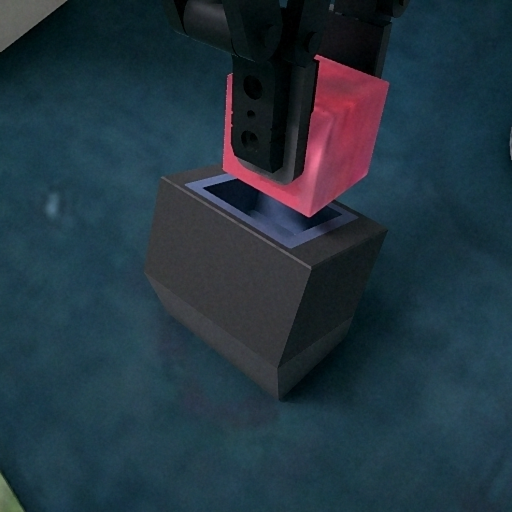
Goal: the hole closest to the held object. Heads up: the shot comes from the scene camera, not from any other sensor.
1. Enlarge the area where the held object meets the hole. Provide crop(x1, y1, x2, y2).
crop(130, 60, 390, 320)
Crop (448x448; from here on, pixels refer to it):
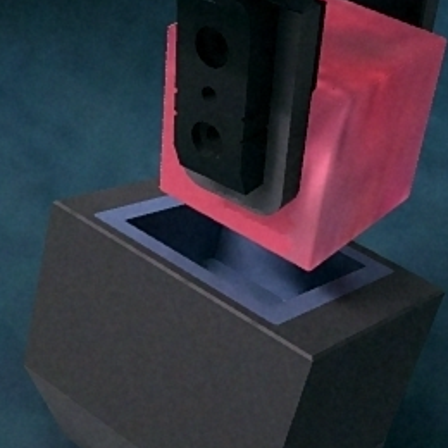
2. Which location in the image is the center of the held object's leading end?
(285, 194)
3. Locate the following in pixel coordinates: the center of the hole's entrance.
(248, 243)
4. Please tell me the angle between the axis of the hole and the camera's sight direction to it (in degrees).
66°
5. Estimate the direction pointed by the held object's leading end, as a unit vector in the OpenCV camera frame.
[-0.08, 0.74, 0.66]
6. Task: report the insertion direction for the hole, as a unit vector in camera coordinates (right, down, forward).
[-0.24, 0.84, 0.49]
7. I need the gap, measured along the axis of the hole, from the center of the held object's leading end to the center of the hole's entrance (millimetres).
13.4 mm
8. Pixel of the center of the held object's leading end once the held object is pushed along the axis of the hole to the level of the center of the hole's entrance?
(267, 253)
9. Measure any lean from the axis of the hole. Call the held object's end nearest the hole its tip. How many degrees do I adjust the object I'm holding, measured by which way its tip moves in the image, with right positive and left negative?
-7°
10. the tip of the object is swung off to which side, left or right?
right
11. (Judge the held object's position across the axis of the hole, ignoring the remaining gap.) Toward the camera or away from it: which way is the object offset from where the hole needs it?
Toward
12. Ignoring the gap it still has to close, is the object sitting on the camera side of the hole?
Yes
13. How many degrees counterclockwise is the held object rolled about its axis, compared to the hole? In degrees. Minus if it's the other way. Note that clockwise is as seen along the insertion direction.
1
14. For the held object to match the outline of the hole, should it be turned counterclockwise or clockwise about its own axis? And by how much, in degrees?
Clockwise, 1°
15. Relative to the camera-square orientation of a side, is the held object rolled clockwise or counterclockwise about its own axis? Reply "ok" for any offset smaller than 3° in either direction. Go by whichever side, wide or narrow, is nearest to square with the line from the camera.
Clockwise
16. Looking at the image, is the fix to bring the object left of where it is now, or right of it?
The fix is to bring it left.
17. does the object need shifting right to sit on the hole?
no
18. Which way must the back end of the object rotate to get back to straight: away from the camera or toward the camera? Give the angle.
Away from the camera, 13°
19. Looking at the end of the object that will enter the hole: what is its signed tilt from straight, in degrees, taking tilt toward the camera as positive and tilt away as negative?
-13°
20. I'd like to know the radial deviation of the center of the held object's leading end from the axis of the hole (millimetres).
4.9 mm
